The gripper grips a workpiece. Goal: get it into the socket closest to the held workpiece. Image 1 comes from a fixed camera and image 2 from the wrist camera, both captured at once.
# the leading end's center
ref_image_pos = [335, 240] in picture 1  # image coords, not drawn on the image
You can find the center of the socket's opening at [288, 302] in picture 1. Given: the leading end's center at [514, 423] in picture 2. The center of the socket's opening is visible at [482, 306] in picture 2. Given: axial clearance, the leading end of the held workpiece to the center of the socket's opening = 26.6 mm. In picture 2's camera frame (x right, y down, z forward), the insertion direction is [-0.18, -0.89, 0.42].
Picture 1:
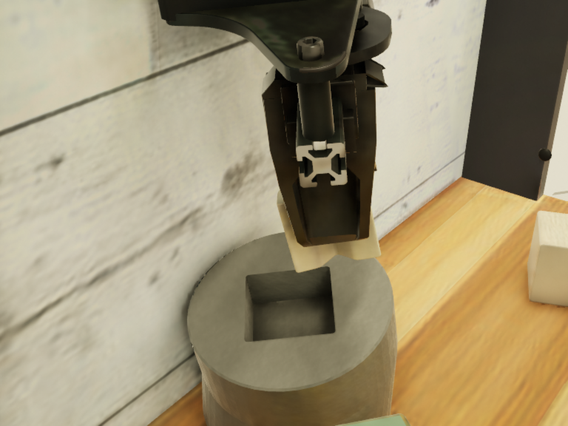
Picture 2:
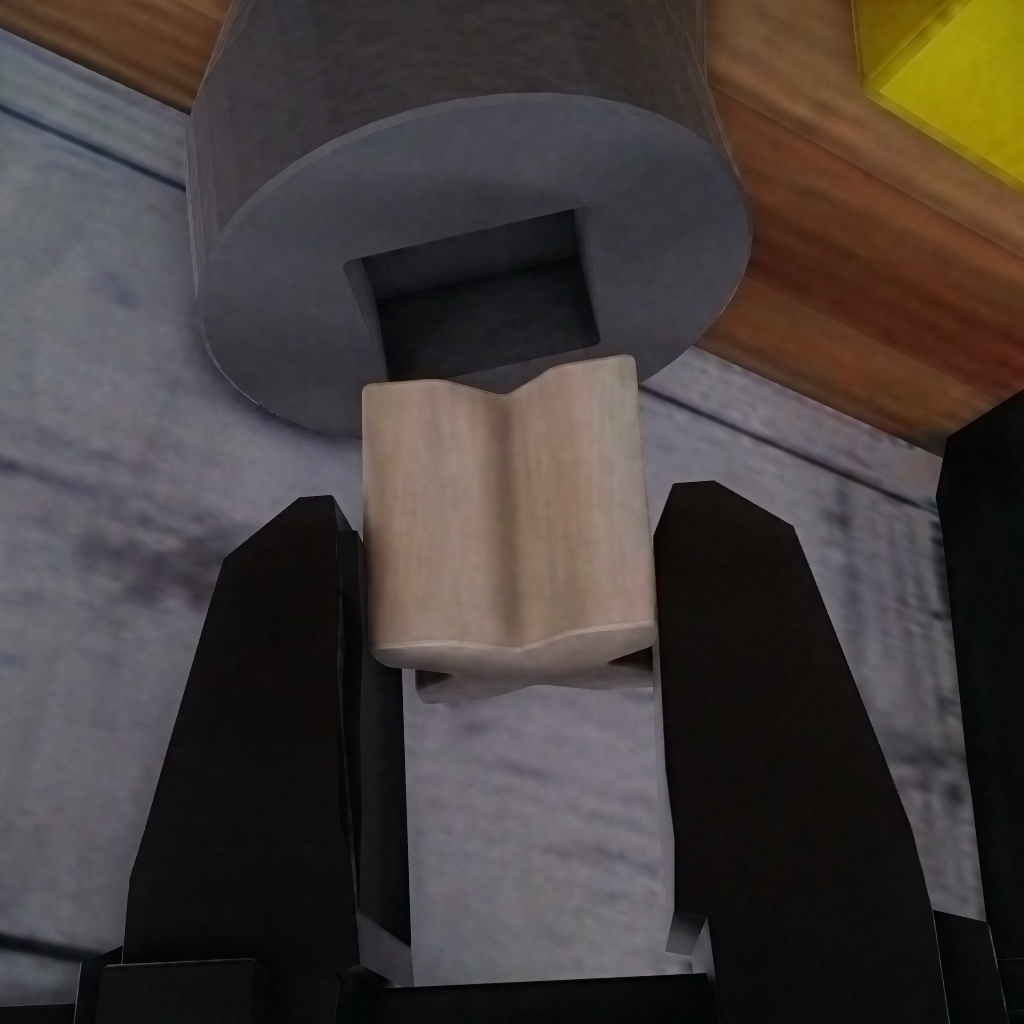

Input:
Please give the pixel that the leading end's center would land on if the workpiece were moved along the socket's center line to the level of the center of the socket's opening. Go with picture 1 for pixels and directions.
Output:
[344, 299]
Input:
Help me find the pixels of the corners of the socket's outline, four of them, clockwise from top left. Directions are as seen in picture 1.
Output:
[245, 275], [330, 265], [335, 333], [243, 342]
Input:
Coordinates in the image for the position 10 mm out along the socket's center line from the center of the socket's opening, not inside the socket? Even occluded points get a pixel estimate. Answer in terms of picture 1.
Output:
[284, 282]
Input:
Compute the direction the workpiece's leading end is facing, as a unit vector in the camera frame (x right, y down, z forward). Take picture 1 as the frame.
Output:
[0.23, 0.80, 0.55]
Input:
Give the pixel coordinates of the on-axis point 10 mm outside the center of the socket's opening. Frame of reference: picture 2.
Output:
[496, 376]
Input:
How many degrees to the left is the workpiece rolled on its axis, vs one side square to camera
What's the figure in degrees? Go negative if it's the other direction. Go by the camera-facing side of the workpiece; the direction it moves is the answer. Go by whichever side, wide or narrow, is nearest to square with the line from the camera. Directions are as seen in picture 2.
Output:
7
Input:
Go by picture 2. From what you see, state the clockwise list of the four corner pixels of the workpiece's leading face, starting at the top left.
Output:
[358, 381], [634, 351], [645, 459], [418, 481]
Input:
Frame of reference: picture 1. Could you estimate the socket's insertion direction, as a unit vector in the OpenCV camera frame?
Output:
[0.15, 0.72, 0.67]
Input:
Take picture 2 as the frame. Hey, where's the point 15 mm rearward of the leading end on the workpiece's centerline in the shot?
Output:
[522, 570]
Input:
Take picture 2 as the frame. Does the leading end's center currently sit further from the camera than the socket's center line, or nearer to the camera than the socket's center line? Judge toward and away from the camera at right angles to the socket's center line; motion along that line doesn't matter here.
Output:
nearer
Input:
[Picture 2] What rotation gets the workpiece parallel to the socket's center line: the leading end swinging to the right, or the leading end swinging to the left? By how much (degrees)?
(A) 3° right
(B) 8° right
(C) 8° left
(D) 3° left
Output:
C
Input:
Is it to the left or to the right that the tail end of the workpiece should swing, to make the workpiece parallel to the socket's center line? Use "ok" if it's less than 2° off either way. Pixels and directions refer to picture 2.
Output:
right
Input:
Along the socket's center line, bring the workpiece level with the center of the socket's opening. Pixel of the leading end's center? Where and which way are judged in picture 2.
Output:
[468, 210]
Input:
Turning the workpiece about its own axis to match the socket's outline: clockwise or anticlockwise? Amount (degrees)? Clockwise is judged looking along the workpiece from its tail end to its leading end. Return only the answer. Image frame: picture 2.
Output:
3° clockwise
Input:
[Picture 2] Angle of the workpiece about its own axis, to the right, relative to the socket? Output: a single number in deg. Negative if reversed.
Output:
-3
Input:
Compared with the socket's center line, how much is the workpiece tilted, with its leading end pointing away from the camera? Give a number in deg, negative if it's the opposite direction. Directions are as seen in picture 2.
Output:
-5
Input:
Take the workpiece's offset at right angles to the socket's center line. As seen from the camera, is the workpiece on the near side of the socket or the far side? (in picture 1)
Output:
near
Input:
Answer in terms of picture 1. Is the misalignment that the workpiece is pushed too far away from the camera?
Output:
No
